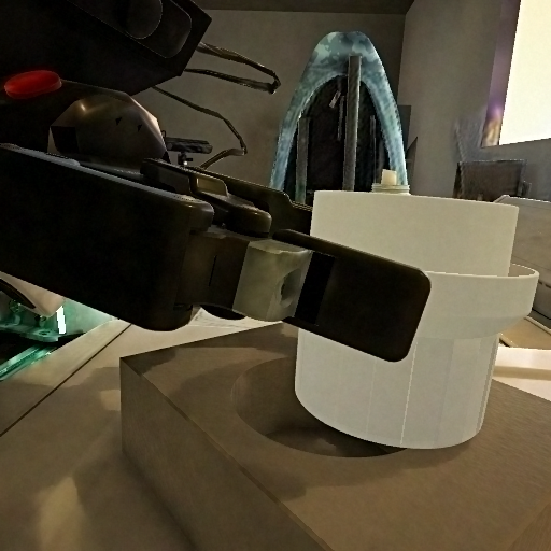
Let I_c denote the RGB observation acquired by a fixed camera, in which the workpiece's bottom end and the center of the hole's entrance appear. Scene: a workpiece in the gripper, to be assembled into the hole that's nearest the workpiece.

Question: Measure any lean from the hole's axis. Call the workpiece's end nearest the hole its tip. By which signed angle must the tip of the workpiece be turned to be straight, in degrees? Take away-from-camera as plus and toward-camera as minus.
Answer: +3.9°

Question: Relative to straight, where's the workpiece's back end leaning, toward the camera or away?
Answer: It's leaning away from the camera.

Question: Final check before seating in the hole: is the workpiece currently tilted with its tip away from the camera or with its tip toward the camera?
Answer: It is tilted with its tip 3.9° toward the camera.

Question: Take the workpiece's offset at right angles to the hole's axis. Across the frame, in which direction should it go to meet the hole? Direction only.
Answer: left

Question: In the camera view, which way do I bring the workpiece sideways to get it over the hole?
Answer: To the left

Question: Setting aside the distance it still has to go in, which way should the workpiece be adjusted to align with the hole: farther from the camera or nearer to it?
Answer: Farther
